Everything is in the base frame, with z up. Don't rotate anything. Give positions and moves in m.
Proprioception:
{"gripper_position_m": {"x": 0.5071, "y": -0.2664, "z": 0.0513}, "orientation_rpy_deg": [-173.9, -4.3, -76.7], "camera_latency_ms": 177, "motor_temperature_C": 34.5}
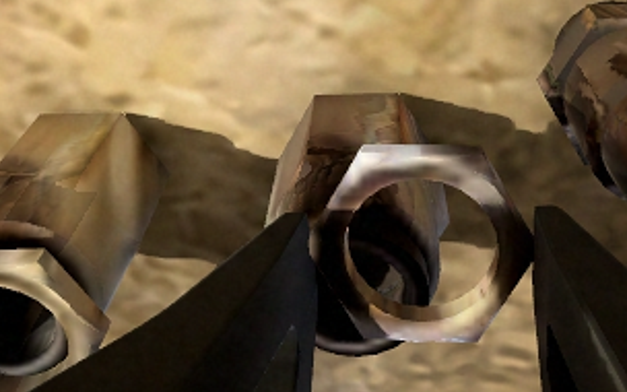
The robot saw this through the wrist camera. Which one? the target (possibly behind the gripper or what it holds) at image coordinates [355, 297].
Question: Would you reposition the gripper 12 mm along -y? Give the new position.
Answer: {"x": 0.5071, "y": -0.2784, "z": 0.0513}
